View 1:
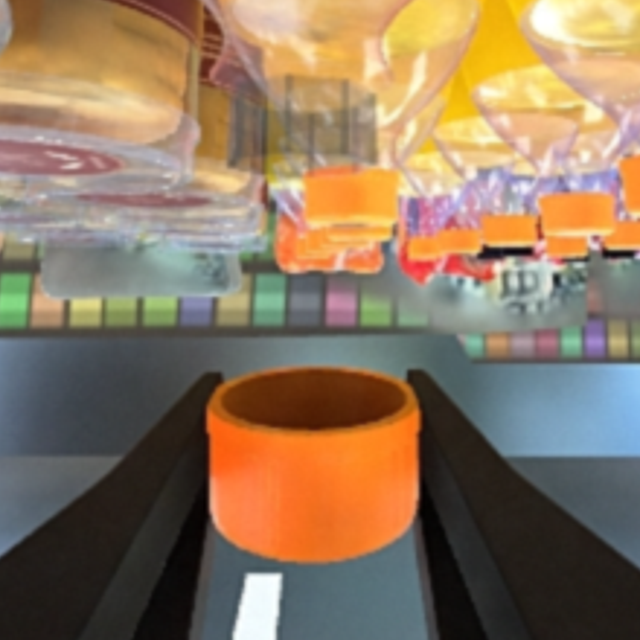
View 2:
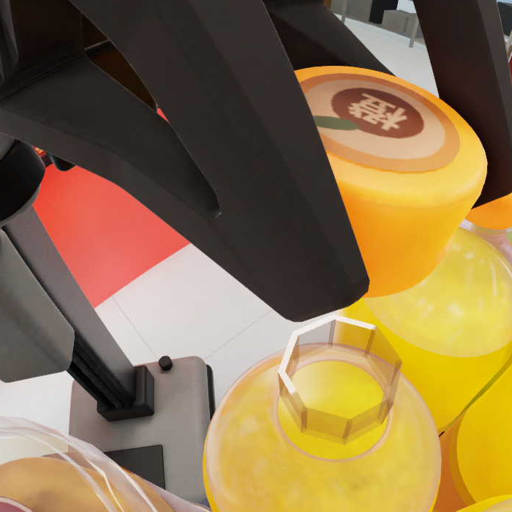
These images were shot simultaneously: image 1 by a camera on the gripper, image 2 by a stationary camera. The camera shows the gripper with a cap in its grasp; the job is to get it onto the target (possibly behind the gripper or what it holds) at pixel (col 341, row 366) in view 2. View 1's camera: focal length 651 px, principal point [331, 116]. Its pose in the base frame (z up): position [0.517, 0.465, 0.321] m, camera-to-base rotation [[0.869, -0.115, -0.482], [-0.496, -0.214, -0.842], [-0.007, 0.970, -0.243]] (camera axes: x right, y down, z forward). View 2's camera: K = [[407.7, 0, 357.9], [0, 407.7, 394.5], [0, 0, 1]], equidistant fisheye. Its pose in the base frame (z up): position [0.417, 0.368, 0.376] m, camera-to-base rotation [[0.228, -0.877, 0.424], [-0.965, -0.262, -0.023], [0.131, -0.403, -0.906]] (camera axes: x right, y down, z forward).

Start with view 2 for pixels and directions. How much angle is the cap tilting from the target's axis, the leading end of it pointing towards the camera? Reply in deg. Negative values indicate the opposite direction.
-4
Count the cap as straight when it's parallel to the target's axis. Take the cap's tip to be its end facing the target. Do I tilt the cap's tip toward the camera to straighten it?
Yes.
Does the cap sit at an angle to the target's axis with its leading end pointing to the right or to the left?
left
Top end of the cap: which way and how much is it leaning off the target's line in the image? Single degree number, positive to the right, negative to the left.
7°
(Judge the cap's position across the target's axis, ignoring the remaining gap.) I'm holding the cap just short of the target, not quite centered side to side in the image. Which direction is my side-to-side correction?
Rightward.
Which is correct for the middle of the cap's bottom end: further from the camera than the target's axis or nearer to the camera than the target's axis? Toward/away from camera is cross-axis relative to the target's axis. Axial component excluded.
further
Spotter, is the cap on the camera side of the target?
No
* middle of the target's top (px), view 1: [300, 166]
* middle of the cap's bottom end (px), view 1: [314, 395]
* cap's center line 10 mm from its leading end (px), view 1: [314, 466]
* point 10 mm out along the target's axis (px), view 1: [299, 224]
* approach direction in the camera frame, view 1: [0.01, -0.97, 0.24]
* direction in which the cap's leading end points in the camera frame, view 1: [0.00, -0.99, 0.11]
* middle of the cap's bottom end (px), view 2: [344, 206]
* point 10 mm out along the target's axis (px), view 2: [346, 341]
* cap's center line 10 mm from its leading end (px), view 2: [362, 154]
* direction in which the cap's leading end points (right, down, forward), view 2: [-0.24, 0.31, 0.92]
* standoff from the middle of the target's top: 0.0358 m
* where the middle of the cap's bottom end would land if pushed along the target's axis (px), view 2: [327, 336]
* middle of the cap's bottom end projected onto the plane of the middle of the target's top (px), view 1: [317, 158]
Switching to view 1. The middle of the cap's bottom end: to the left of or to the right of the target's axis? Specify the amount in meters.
0.0027 m right
